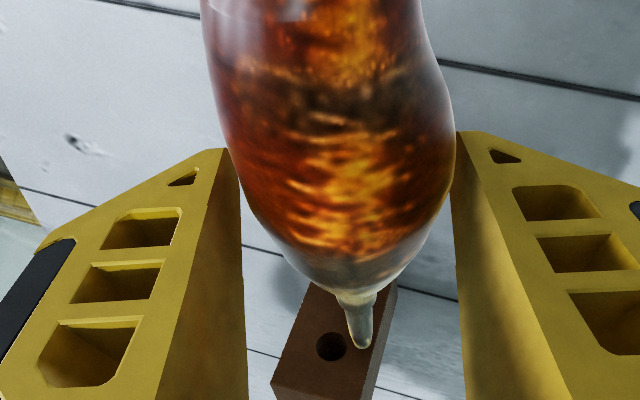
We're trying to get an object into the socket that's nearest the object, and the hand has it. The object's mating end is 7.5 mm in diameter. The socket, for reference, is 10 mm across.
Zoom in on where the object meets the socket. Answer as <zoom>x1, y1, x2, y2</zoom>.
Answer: <zoom>280, 240, 440, 400</zoom>
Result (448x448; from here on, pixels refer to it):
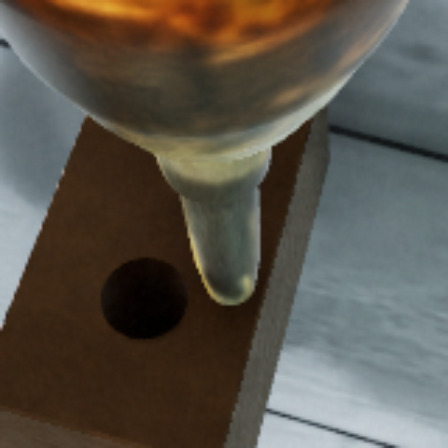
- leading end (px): x=231, y=284
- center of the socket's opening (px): x=144, y=297
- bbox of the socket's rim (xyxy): [100, 257, 188, 339]
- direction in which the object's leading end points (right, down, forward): [0.13, 0.64, 0.76]
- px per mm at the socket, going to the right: 8.8
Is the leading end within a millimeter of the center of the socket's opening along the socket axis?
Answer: yes
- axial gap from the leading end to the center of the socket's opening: 0.7 mm
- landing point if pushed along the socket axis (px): x=231, y=287
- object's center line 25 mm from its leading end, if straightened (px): x=214, y=162
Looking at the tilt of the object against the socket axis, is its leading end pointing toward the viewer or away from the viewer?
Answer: away
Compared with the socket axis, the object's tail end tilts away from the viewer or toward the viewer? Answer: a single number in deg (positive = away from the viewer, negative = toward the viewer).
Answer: -4
